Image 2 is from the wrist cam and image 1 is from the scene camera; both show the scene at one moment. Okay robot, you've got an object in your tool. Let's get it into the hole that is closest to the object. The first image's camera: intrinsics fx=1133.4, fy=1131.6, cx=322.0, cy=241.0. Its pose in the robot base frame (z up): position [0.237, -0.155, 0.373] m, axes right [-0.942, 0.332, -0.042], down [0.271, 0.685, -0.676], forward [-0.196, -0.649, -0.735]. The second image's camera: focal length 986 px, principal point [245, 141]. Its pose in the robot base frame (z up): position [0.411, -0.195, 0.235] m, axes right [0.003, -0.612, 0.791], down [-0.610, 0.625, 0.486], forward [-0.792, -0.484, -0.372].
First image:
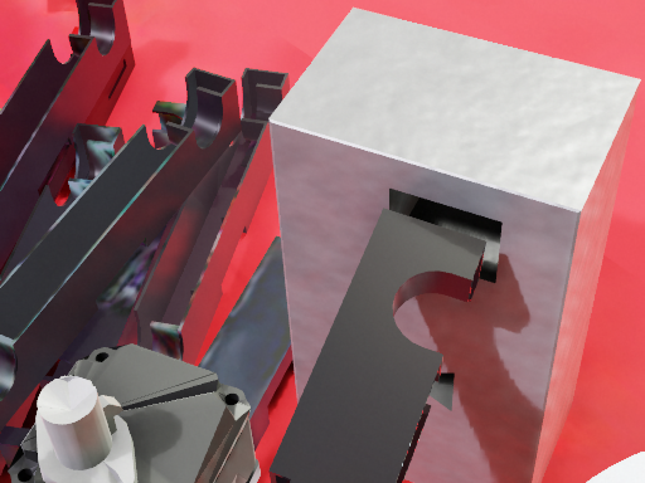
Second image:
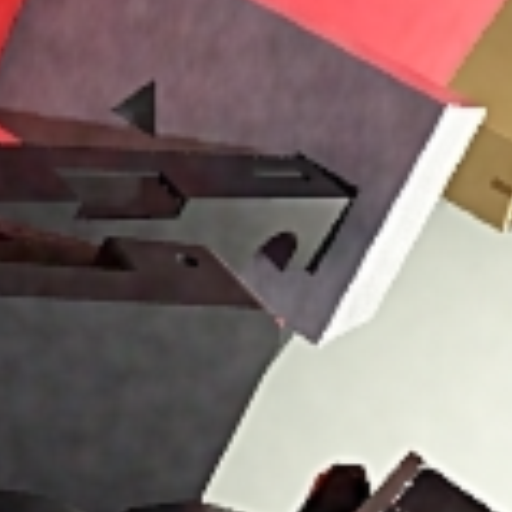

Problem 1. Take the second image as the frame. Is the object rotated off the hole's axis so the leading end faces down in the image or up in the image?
Down

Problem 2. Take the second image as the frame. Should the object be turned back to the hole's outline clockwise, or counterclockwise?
counterclockwise

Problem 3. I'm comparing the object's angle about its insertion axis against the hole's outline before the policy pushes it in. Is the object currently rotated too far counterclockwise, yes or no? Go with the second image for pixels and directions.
No.

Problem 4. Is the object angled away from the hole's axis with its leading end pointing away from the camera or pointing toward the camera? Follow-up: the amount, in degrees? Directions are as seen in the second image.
Toward, 10°

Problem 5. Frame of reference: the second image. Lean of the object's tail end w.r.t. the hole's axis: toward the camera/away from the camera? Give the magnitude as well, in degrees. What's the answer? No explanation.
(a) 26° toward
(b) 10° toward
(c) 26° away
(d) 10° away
d

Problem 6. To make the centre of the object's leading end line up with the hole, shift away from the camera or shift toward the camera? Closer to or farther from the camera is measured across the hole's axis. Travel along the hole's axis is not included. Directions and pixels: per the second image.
Away
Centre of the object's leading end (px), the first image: [432, 244]
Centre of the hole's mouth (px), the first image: [443, 236]
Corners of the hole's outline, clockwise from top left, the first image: [389, 187], [502, 222], [495, 283], [389, 249]
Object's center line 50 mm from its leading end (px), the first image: [367, 404]
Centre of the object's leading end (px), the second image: [304, 213]
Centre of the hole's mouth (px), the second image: [305, 213]
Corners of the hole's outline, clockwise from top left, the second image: [296, 150], [360, 189], [314, 276], [252, 235]
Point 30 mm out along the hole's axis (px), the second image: [267, 220]
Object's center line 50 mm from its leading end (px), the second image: [206, 216]
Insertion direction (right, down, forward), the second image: [0.43, -0.01, 0.90]
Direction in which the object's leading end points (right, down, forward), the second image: [0.59, 0.04, 0.80]
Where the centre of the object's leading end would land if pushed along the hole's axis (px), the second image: [310, 212]
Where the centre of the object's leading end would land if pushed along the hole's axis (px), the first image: [439, 231]
